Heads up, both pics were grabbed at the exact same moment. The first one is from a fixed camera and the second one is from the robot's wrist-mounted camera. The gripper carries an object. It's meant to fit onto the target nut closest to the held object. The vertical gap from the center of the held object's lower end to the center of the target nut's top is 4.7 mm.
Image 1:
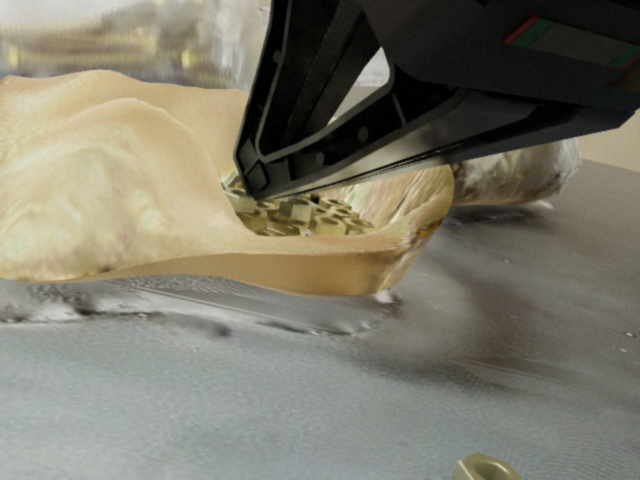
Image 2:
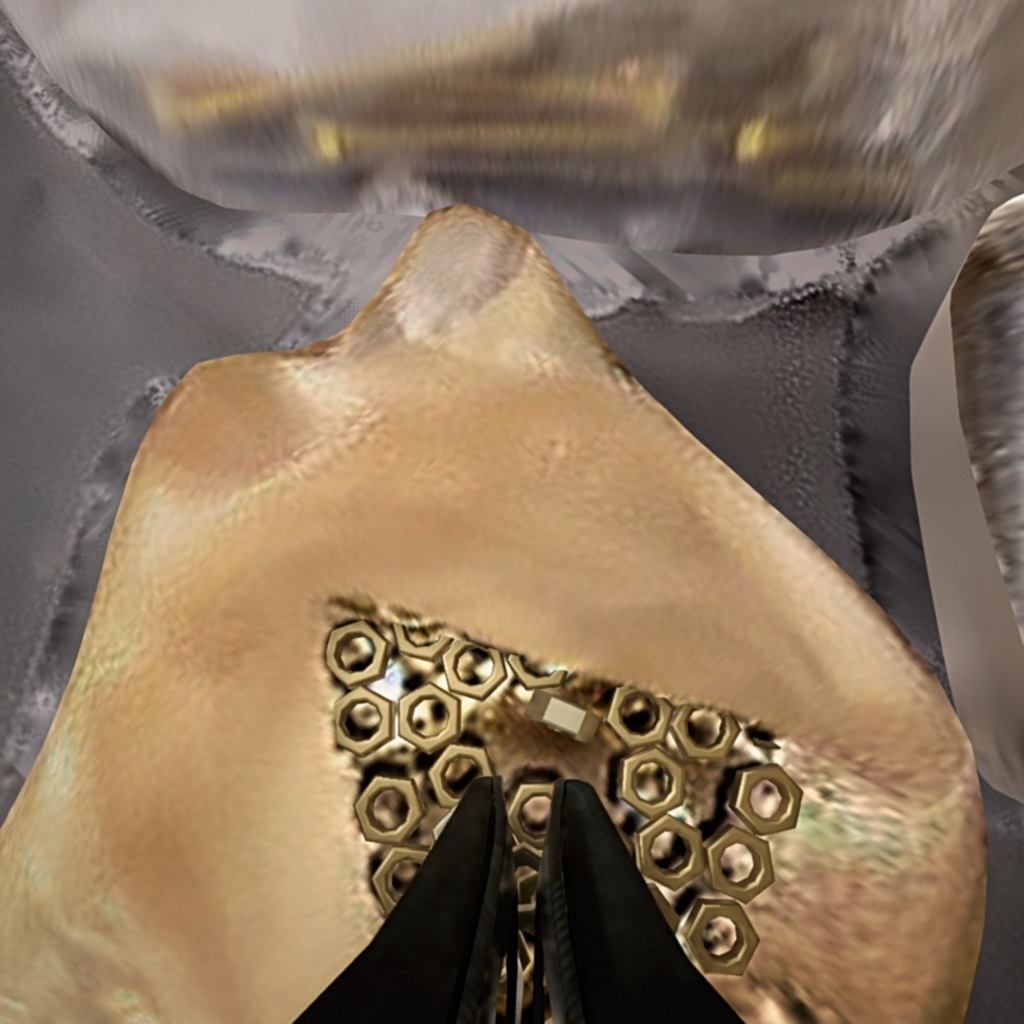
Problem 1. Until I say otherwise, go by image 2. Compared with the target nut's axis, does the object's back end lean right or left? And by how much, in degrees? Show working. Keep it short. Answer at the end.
Leading end at [523, 882]
10 mm back along its center line: [522, 902]
If it were straight, that would be at [524, 896]
The difference has a component of 2.2 px left
At about 9.45 px/mm, that's 2.2 / 9.45 = 0.2 mm
Its back end leans asin(0.2 / 10) = 1° that way, so its leading end points right
Answer: left, 1°
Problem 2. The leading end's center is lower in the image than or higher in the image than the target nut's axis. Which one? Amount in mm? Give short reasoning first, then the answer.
Leading end at [523, 882], target nut at [493, 957]
Gap along the axis ≈ 4.7 mm
Pushed straight on, it lands at [522, 876]
Its miss has a component of 80.9 px up in the image
Scale that way ≈ 8.99 px/mm
Offset = 80.9 / 8.99 = 9.0 mm
Answer: higher, 9.0 mm
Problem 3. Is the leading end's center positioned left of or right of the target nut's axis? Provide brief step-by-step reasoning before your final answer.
Leading end at [523, 882], target nut at [493, 957]
Gap along the axis ≈ 4.7 mm
Pushed straight on, it lands at [522, 876]
Its miss has a component of 29.3 px right
Scale that way ≈ 8.26 px/mm
Offset = 29.3 / 8.26 = 3.5 mm
Answer: right
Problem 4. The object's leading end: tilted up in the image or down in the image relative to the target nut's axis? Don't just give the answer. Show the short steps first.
Leading end at [523, 882]
10 mm back along its center line: [522, 902]
If it were straight, that would be at [524, 896]
The difference has a component of 5.3 px down in the image
At about 10.24 px/mm, that's 5.3 / 10.24 = 0.5 mm
Its back end leans asin(0.5 / 10) = 3° that way, so its leading end points up in the image
Answer: up
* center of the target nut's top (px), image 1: [283, 227]
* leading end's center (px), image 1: [275, 195]
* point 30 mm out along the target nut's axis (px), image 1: [314, 98]
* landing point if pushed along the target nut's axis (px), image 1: [271, 213]
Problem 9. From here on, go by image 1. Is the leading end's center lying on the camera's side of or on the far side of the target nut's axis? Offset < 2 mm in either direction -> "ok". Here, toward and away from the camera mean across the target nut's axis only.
far side
